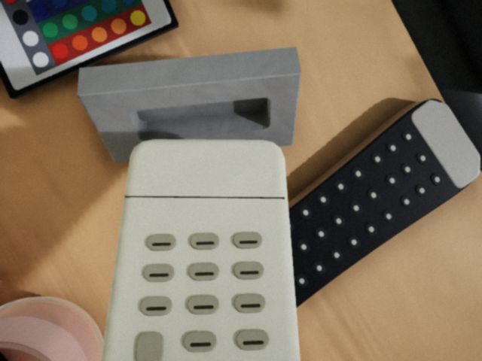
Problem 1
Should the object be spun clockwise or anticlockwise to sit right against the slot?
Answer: anticlockwise

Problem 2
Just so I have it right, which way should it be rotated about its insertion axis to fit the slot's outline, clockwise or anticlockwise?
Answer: Anticlockwise

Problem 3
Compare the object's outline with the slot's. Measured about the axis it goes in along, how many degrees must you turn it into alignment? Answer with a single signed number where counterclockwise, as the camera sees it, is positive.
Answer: +4 degrees

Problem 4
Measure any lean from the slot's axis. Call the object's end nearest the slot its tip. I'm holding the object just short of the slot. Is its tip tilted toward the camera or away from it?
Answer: Away from the camera.

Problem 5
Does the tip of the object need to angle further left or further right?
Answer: Further left

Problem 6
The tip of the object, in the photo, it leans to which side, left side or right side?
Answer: right

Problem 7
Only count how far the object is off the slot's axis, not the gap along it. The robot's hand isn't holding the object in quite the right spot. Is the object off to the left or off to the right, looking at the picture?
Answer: It's off to the right.

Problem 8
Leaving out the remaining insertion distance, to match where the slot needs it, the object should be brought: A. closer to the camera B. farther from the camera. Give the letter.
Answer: B

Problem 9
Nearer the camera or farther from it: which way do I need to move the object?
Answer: Farther from it.
